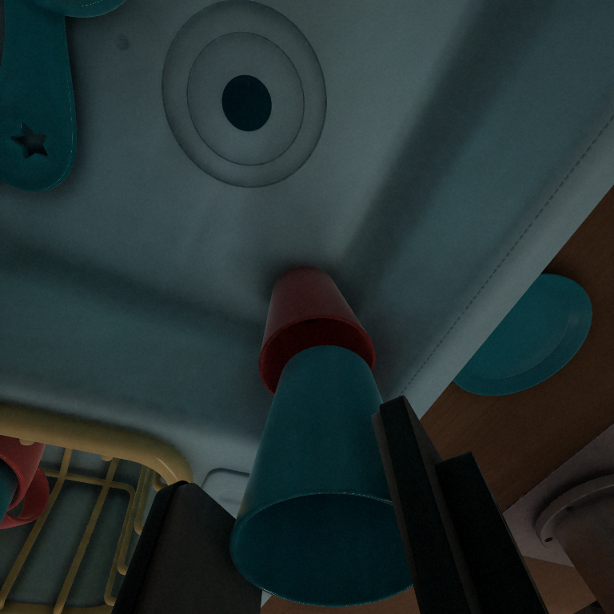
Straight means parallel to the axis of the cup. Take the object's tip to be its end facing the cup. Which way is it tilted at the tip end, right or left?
right

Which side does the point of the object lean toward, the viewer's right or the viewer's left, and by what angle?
The viewer's right, 7°

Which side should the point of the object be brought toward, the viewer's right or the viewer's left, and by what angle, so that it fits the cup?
The viewer's left, 7°

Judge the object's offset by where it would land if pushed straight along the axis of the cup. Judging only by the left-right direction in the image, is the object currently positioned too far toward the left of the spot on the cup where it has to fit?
No

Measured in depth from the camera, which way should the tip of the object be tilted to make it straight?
Toward the camera
